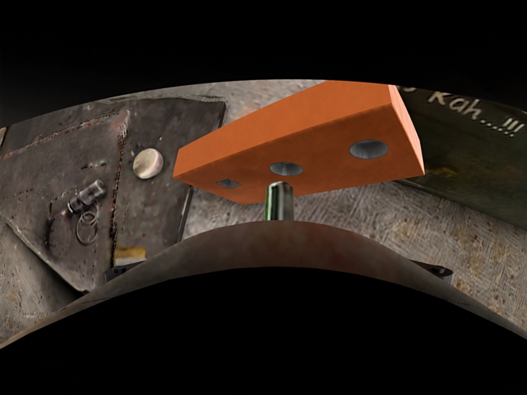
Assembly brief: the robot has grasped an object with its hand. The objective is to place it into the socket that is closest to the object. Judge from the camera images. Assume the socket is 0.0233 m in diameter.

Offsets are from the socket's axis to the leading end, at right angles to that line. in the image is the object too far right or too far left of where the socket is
too far left
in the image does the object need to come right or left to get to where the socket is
right
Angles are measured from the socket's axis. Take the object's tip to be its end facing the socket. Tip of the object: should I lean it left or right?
Right.
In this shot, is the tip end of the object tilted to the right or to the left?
It's tilted to the left.
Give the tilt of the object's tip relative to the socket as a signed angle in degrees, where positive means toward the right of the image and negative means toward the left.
-4.0°
